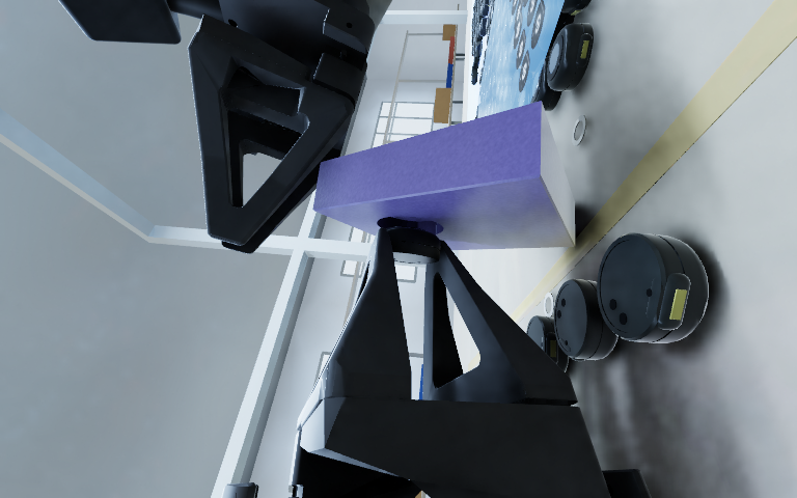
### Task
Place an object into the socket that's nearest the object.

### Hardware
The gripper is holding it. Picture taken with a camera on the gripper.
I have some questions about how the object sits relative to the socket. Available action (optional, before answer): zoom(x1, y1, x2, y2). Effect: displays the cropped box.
zoom(350, 170, 480, 300)
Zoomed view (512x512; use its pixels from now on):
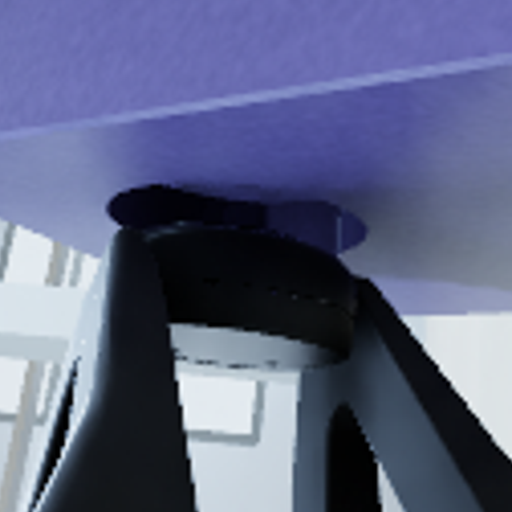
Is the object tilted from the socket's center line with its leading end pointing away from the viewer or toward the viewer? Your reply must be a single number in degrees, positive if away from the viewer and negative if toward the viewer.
-1
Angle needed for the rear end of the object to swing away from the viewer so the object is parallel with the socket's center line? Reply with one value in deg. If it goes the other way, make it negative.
-1
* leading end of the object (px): (234, 243)
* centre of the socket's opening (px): (237, 224)
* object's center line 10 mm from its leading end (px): (224, 327)
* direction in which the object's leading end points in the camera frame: [0.12, -0.98, 0.18]
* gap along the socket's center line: 2.3 mm
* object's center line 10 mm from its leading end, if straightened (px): (225, 327)
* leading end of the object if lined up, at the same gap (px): (235, 243)
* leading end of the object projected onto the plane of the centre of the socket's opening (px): (236, 225)
